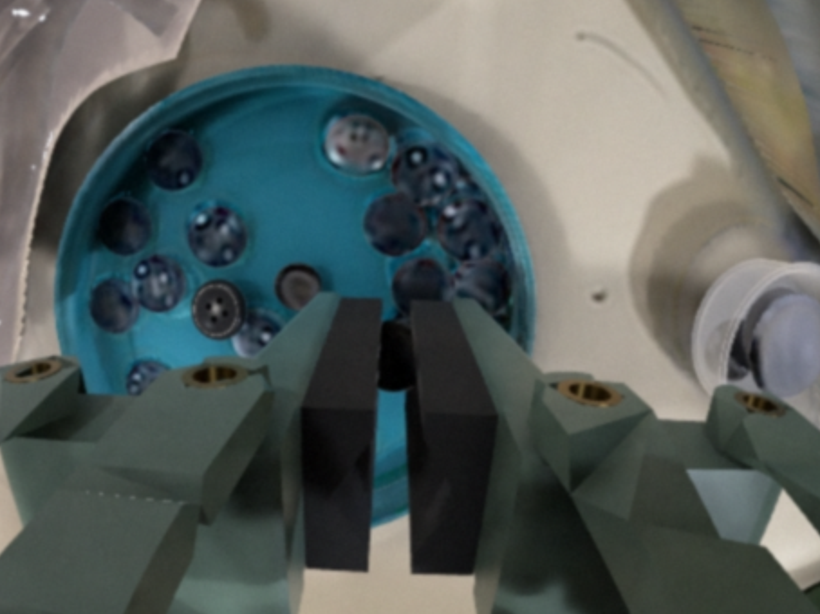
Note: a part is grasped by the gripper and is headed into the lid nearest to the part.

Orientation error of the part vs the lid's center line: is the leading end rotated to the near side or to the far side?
Far side
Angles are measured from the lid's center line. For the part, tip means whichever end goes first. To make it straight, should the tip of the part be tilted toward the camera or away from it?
The tip should be tilted 10° toward the camera.
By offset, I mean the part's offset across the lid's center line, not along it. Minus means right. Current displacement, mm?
-23.0 mm
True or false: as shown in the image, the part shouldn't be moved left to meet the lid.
False
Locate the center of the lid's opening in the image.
(277, 327)
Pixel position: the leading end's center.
(393, 354)
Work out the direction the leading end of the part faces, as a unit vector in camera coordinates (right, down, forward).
[0.03, -0.24, 0.97]
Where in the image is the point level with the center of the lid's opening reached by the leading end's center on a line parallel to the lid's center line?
(393, 348)
